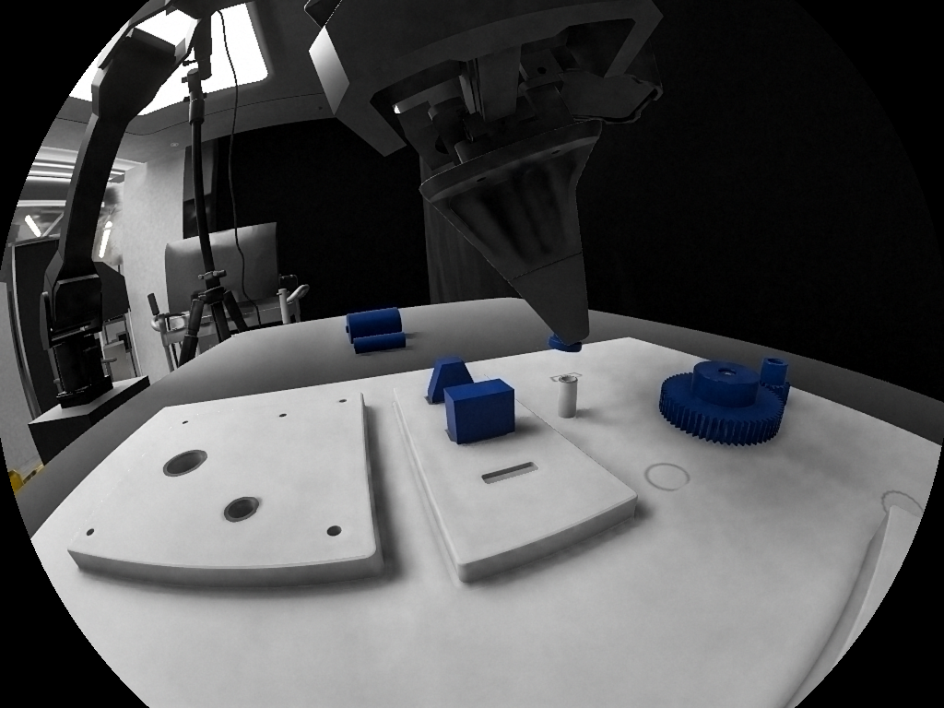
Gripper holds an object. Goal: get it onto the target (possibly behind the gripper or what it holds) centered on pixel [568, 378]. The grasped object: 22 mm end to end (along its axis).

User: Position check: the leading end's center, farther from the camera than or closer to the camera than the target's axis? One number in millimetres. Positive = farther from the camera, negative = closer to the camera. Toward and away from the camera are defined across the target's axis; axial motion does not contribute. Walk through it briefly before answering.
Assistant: Leading end at (564, 347), target at (568, 378)
Gap along the axis ≈ 13.2 mm
Pushed straight on, it lands at (563, 377)
Its miss has a component of 1.1 px farther from the camera
Scale that way ≈ 0.77 px/mm
Offset = 1.1 / 0.77 = 1.4 mm
=> 1.4
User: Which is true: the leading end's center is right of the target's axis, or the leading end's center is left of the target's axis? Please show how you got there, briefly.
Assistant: Leading end at (564, 347), target at (568, 378)
Gap along the axis ≈ 13.2 mm
Pushed straight on, it lands at (563, 377)
Its miss has a component of 4.3 px left
Scale that way ≈ 2.29 px/mm
Offset = 4.3 / 2.29 = 1.9 mm
=> Left
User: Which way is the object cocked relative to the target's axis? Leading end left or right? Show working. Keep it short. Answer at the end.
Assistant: Leading end at (564, 347)
10 mm back along its center line: (568, 324)
If it were straight, that would be at (564, 324)
The difference has a component of 4.2 px right
At about 2.38 px/mm, that's 4.2 / 2.38 = 1.8 mm
Its rear end leans asin(1.8 / 10) = 10° that way, so its leading end points left
=> Left
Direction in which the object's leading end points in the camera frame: [-0.12, 0.95, 0.28]
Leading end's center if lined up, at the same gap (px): (568, 348)
